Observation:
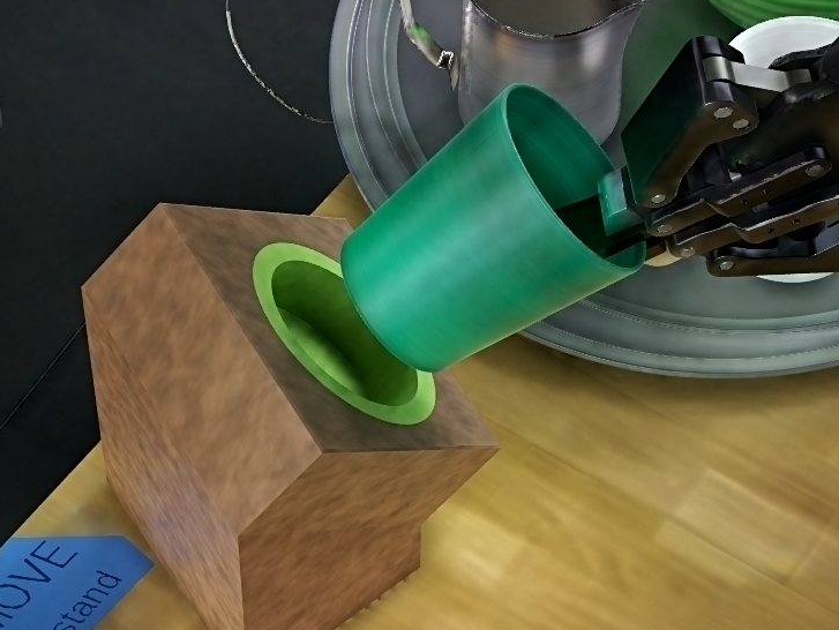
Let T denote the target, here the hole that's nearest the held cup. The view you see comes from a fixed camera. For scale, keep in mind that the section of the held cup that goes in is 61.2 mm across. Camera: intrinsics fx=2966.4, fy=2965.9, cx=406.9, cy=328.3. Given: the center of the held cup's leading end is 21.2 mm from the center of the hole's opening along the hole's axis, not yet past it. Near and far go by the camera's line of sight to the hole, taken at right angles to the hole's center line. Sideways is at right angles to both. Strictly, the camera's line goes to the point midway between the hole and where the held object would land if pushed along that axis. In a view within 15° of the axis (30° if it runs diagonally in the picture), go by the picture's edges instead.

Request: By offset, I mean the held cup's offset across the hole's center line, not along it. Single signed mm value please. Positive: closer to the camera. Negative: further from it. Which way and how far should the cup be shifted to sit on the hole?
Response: -3
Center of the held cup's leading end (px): [391, 305]
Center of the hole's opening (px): [345, 332]
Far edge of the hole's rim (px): [374, 304]
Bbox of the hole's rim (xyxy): [271, 260, 417, 406]
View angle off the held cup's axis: 66°
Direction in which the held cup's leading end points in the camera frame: [-0.75, 0.52, 0.41]
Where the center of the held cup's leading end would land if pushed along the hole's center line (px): [352, 344]
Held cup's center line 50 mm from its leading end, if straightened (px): [486, 210]
